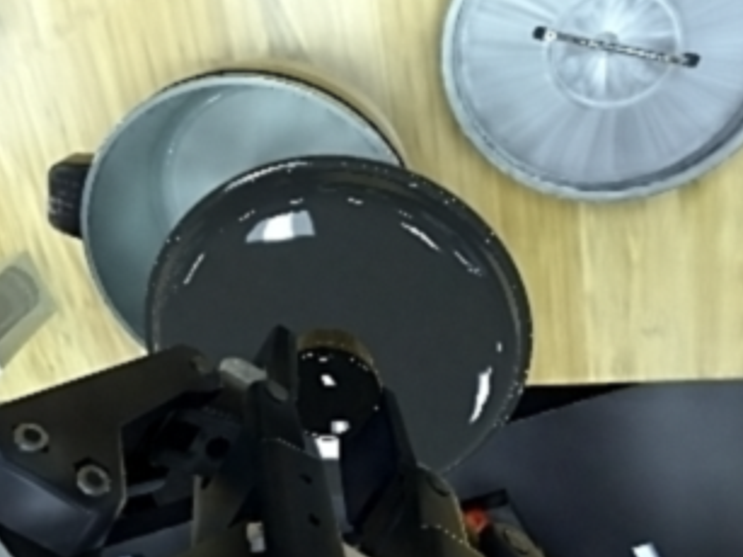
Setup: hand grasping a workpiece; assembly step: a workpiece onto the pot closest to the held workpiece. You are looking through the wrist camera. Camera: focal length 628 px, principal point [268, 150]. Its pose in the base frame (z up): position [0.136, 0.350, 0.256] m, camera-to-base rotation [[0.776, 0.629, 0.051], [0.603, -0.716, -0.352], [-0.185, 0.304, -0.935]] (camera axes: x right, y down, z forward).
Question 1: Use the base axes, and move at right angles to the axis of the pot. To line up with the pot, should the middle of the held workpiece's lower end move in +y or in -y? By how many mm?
-y, 6.6 mm
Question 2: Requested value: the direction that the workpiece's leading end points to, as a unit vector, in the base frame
[-0.02, -0.06, -1.00]
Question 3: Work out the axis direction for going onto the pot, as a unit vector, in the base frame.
[0.00, 0.00, -1.00]
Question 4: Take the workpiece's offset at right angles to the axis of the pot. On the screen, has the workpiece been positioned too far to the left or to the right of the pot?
It has been positioned too far to the right.
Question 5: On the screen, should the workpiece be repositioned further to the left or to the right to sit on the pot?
It should be repositioned further to the left.
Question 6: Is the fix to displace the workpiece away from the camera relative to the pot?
No
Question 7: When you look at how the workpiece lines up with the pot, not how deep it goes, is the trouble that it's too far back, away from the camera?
Yes
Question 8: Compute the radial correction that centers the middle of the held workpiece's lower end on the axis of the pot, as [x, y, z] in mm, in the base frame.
[-36.1, -6.6, 0.0]
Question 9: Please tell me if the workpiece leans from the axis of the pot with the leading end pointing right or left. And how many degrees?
Left, 3 degrees
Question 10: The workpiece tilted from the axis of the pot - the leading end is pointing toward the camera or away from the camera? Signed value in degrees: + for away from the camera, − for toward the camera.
3
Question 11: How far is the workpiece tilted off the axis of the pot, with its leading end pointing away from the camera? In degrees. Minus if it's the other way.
3
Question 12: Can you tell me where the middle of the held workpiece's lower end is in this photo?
[330, 338]
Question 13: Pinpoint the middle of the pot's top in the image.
[244, 249]
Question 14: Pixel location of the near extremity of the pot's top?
[290, 82]
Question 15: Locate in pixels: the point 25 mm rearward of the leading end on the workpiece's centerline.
[327, 388]
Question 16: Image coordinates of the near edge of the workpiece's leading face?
[390, 163]
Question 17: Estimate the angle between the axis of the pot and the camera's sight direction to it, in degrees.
30 degrees
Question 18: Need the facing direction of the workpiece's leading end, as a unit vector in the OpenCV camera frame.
[0.13, -0.27, 0.95]
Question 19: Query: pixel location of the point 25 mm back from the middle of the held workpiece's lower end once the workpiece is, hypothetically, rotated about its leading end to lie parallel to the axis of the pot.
[322, 390]
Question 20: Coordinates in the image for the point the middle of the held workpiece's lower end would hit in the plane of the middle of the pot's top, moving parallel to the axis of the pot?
[336, 301]
